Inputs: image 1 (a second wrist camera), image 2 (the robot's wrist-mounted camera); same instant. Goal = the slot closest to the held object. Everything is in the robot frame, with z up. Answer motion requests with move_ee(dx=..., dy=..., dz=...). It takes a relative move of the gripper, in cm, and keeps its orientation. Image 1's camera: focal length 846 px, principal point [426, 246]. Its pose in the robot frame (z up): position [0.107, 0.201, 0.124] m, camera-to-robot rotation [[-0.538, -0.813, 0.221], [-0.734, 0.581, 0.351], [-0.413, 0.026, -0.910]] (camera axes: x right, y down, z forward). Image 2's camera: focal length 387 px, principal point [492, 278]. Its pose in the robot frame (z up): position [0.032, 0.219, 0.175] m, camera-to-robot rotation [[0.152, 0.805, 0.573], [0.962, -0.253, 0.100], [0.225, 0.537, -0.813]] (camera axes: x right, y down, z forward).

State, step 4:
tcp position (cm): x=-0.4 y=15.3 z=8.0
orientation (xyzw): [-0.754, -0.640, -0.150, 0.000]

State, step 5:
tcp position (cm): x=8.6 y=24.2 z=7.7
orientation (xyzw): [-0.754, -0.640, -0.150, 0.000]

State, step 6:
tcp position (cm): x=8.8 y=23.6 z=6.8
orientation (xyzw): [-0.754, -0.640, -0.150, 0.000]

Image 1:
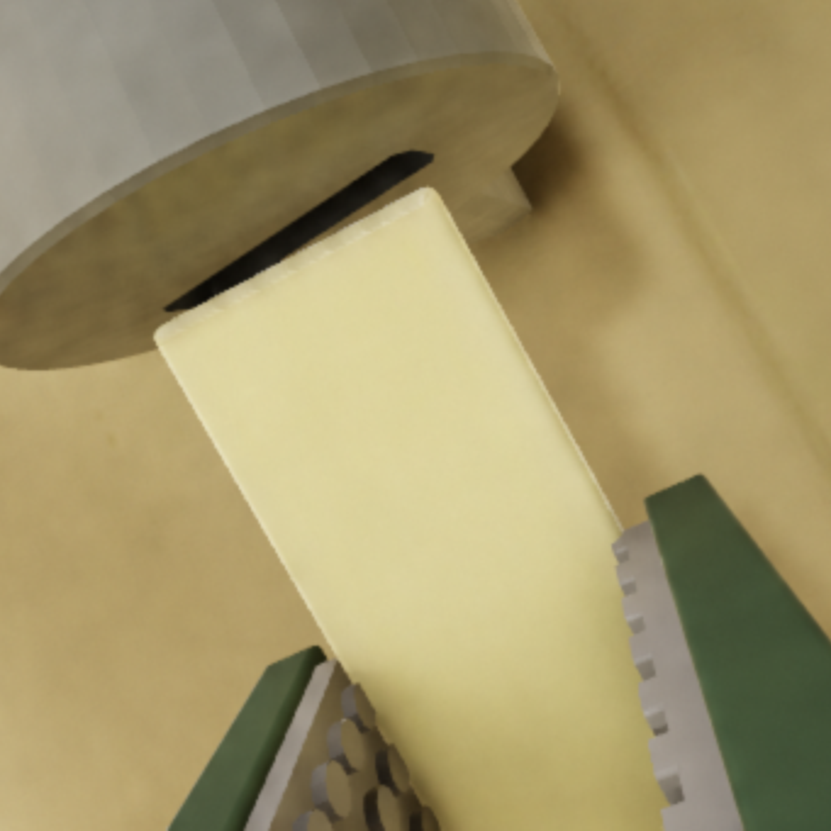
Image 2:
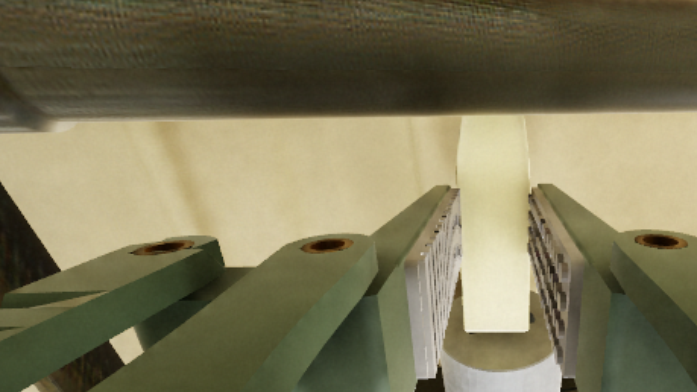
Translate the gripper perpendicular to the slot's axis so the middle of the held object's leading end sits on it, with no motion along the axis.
move_ee(dx=0.0, dy=0.3, dz=-0.8)
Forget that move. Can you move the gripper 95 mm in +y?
move_ee(dx=0.0, dy=9.5, dz=0.0)
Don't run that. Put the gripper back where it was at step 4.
move_ee(dx=-9.2, dy=-8.3, dz=1.2)
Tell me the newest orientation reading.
[-0.754, -0.640, -0.150, 0.000]
